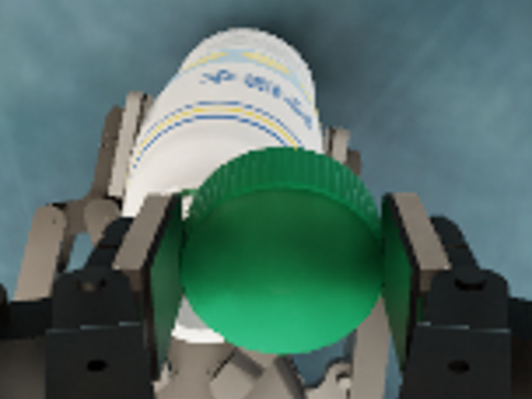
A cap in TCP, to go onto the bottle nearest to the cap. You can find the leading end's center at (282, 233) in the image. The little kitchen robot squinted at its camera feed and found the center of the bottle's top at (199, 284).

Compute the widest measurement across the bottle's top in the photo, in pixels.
144 px
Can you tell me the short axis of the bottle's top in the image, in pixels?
124 px
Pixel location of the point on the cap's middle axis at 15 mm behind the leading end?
(282, 272)
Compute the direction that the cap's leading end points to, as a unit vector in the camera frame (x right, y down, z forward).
[0.02, -0.31, 0.95]
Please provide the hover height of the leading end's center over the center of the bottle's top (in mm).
11 mm
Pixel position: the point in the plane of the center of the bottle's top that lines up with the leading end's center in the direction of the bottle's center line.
(283, 214)
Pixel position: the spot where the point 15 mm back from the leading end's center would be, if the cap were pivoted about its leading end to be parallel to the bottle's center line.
(281, 265)
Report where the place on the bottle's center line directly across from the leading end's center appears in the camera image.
(194, 306)
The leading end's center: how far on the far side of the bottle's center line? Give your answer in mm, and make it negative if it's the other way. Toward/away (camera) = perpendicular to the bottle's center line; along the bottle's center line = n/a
-21
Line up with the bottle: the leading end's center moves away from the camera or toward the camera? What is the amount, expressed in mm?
Away, 21 mm
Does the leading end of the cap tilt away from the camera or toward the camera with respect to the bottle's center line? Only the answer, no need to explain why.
Toward
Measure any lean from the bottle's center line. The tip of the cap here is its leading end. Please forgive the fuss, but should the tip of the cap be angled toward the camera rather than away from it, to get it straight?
No
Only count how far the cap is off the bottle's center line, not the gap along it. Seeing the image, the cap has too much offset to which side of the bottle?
The right
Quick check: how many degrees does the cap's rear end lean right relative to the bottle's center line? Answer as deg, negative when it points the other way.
1.6
